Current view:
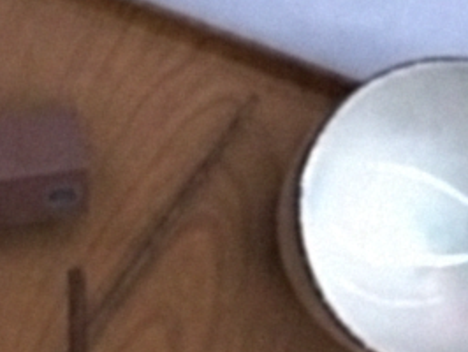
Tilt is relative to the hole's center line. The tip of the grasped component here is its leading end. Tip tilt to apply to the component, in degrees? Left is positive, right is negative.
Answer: +8°

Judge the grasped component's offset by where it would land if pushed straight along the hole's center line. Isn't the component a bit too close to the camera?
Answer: Yes

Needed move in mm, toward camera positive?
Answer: -5.9 mm

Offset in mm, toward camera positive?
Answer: 5.9 mm
